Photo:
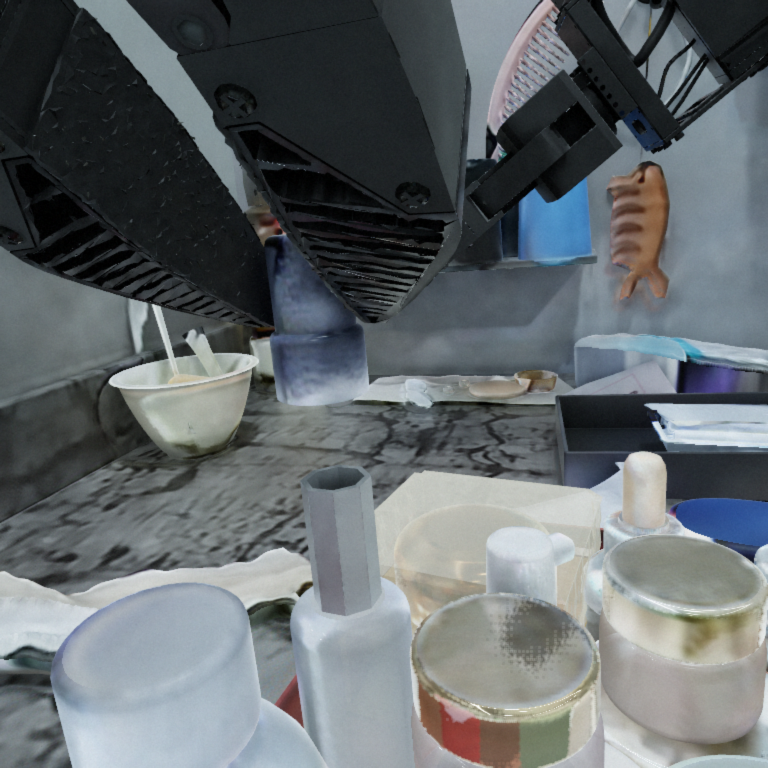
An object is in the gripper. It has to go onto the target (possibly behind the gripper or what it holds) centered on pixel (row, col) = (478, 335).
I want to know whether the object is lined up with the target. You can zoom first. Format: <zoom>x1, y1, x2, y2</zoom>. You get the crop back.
<zoom>150, 270, 470, 590</zoom>
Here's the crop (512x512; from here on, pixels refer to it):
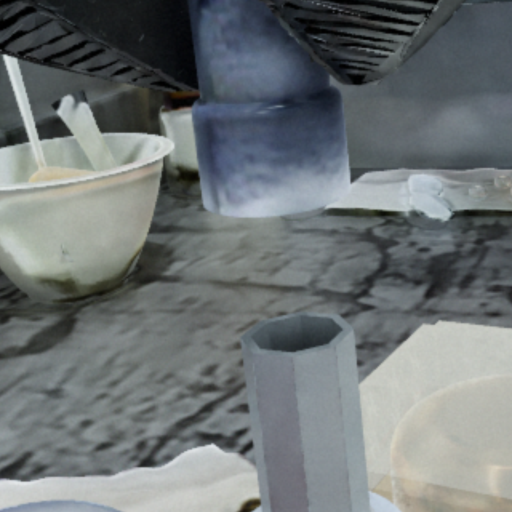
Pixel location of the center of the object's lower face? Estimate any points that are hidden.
[277, 194]
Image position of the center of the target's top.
[296, 332]
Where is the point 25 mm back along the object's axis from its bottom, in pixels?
[257, 18]
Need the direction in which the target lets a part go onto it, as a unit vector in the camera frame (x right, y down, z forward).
[0.08, 0.97, 0.25]
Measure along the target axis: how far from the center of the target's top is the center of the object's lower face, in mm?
20 mm
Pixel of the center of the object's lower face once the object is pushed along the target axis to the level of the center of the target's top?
[291, 325]
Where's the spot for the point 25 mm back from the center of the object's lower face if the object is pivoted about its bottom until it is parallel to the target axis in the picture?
[258, 17]
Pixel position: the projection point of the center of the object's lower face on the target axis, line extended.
[282, 200]
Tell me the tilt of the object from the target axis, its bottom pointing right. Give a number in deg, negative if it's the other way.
0
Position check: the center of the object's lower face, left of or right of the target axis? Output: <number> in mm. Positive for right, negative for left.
-1
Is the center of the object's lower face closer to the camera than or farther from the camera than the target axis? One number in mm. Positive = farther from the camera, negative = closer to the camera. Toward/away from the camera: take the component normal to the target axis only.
3
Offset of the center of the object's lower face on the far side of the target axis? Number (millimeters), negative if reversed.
3
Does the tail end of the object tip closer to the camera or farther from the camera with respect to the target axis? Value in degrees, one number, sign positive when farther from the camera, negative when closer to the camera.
-1
